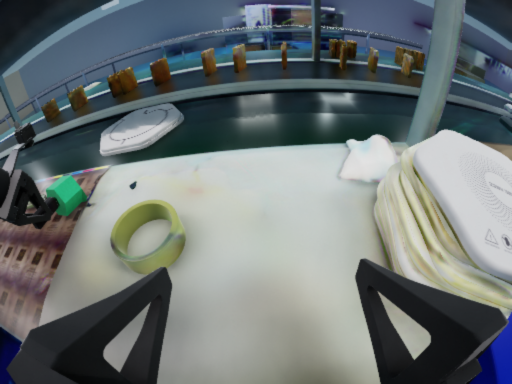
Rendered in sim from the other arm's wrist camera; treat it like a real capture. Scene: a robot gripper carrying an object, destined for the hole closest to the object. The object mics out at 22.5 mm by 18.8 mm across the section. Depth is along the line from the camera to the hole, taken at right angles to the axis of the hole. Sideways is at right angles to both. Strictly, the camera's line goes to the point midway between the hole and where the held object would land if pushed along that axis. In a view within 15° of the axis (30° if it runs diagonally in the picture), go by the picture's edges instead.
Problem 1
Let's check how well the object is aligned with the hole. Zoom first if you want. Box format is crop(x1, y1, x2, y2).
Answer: crop(10, 160, 110, 260)
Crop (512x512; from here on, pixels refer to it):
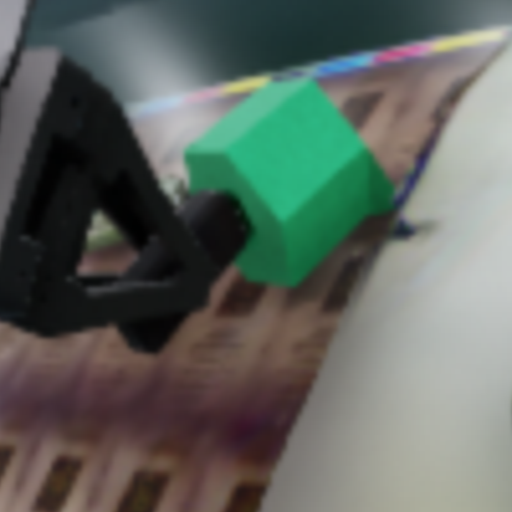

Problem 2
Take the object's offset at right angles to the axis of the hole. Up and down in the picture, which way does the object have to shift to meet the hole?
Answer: Down

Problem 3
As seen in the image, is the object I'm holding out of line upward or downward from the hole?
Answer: upward

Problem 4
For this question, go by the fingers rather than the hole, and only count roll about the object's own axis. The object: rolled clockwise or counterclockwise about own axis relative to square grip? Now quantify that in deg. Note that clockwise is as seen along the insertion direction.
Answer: Unclear from this view: somewhere between 19° clockwise and 17° counterclockwise. I'd look again from closer, or from another side.

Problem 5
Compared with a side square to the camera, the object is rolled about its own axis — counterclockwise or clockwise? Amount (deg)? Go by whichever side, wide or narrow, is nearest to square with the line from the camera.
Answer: Can't tell exactly from this view: probably between 36° clockwise and 0°. I'd look again from closer, or from another side.

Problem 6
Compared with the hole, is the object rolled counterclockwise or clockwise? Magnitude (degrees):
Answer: Can't tell exactly from this view: somewhere between 33° clockwise and 4° counterclockwise. A closer look or another angle would help.

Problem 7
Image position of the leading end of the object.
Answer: (226, 211)

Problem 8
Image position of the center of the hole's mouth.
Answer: (236, 220)

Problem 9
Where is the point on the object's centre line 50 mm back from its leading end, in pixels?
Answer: (138, 315)

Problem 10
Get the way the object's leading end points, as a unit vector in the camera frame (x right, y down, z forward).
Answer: [0.06, -0.61, 0.79]

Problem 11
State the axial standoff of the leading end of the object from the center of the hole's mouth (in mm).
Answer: 1.2 mm

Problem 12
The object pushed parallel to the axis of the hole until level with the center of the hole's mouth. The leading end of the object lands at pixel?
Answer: (229, 209)
